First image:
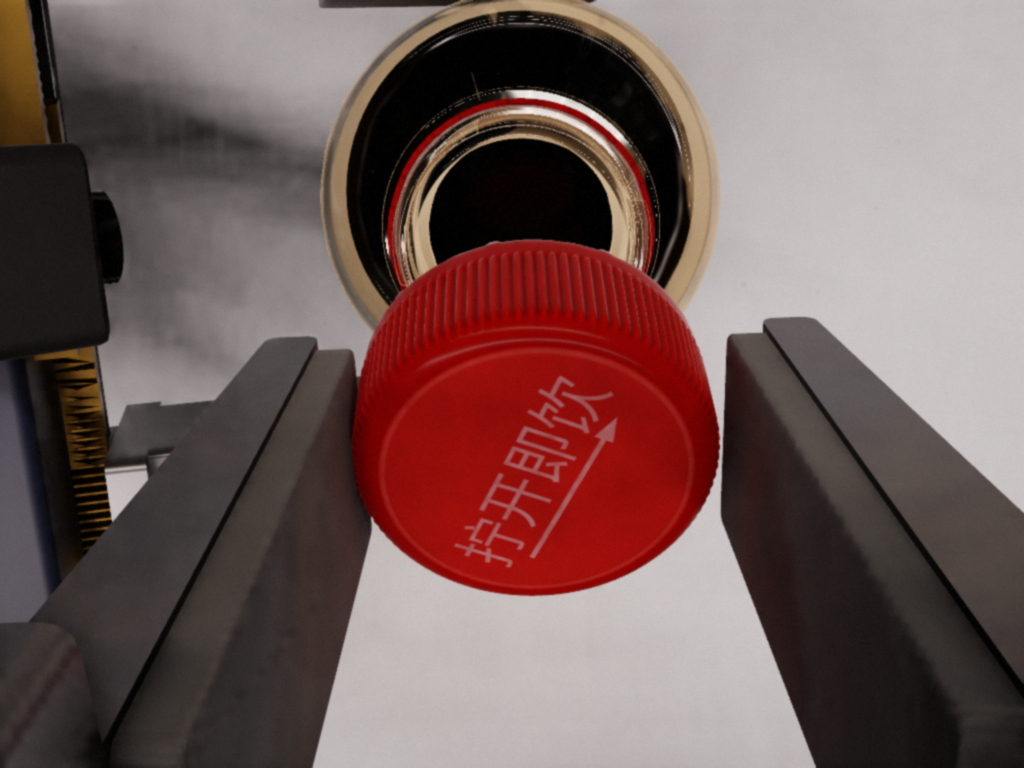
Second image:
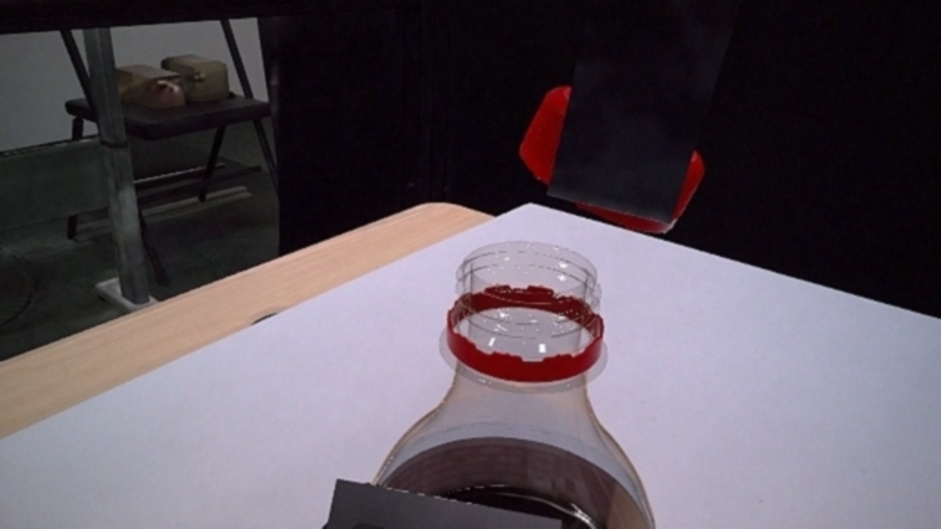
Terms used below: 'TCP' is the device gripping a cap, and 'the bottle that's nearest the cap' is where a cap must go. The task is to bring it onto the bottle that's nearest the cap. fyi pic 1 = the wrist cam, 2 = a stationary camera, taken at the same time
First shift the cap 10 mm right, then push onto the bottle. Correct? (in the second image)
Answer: No. That move goes the wrong way. Swing the cap's rear end 21.2° left, pivoting on its leading end. Shift the cap 10 mm left. Then guide it straight on.
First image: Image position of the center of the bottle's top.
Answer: (521, 247)
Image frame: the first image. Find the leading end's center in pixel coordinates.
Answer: (531, 386)
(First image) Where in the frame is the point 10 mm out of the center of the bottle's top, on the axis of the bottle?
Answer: (521, 260)
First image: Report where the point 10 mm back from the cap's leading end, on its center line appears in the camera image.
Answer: (535, 458)
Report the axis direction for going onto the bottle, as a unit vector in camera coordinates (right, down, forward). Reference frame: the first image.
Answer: [0.01, -0.25, 0.97]
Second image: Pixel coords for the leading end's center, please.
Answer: (595, 186)
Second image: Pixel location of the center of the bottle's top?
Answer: (529, 266)
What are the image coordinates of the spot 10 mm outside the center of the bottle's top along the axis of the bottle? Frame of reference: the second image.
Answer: (533, 216)
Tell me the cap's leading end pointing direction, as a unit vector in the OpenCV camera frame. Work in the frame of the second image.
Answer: [-0.40, 0.80, 0.44]
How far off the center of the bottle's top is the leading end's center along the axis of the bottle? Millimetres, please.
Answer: 17 mm
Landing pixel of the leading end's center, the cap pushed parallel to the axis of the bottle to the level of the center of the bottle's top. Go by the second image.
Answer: (585, 272)
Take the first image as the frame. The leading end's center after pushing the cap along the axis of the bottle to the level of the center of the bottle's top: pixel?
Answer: (530, 346)
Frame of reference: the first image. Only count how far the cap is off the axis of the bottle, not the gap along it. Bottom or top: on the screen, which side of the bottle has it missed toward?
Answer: bottom
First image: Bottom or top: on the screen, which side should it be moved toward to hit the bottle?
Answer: top
